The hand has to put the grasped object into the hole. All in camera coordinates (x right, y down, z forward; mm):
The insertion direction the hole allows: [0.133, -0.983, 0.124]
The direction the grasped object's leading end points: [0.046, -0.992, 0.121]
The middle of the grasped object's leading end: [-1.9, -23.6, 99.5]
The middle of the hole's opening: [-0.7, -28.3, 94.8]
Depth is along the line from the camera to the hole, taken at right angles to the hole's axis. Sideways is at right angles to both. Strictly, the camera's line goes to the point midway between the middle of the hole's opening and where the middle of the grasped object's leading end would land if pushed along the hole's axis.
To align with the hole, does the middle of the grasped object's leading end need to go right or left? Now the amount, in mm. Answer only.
0 mm
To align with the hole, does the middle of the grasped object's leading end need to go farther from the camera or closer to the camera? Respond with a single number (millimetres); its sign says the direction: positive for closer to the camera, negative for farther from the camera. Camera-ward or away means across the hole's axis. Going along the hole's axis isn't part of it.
5
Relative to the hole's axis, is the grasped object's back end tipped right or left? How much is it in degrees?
5° right
